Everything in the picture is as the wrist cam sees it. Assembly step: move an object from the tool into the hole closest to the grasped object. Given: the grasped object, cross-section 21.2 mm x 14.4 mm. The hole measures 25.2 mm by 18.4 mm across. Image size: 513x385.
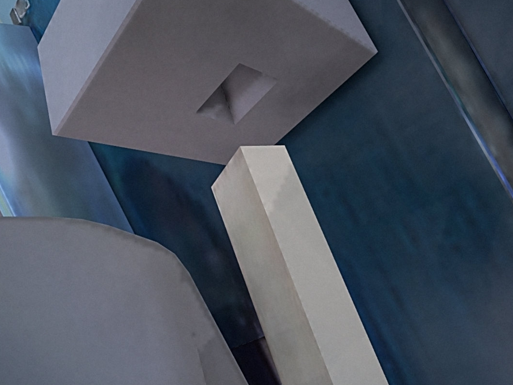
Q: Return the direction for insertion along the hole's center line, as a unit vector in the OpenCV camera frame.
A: [-0.34, -0.86, 0.38]
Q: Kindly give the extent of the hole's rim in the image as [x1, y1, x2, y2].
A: [194, 62, 279, 124]
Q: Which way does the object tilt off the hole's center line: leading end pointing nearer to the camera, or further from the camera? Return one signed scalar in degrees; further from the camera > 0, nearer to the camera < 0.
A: -1
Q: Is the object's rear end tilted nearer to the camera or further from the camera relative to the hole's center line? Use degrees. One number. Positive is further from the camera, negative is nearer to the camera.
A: 1
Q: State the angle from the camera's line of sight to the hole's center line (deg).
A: 52°
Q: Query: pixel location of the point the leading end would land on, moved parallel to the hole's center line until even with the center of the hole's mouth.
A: x=215, y=80
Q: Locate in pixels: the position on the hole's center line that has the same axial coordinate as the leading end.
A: x=268, y=177
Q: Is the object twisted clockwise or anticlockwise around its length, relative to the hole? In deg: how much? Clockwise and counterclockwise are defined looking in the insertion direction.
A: anticlockwise, 15°
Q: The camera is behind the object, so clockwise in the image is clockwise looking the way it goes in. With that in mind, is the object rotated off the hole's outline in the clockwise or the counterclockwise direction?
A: It's rotated off in the counterclockwise direction.
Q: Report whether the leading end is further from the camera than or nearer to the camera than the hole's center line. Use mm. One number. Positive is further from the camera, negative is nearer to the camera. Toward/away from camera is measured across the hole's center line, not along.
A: -11.5
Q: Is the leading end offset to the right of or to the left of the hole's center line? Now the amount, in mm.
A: left, 4.9 mm
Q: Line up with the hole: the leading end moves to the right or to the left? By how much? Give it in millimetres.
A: right, 4.9 mm
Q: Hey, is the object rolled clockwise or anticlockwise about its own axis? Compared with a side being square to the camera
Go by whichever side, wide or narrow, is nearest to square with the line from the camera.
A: clockwise
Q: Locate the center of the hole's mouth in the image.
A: x=237, y=96
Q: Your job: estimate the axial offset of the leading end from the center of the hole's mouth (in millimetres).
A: 32.7 mm
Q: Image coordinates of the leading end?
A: x=246, y=165
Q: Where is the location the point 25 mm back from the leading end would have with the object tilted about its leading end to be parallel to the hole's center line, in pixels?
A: x=275, y=243
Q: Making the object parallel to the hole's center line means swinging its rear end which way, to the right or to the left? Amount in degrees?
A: left, 1°
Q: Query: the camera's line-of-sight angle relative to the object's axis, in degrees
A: 62°
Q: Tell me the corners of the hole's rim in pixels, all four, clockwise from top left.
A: x=239, y=62, x=279, y=79, x=235, y=124, x=194, y=113
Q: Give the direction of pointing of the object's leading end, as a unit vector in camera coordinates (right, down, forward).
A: [-0.36, -0.86, 0.35]
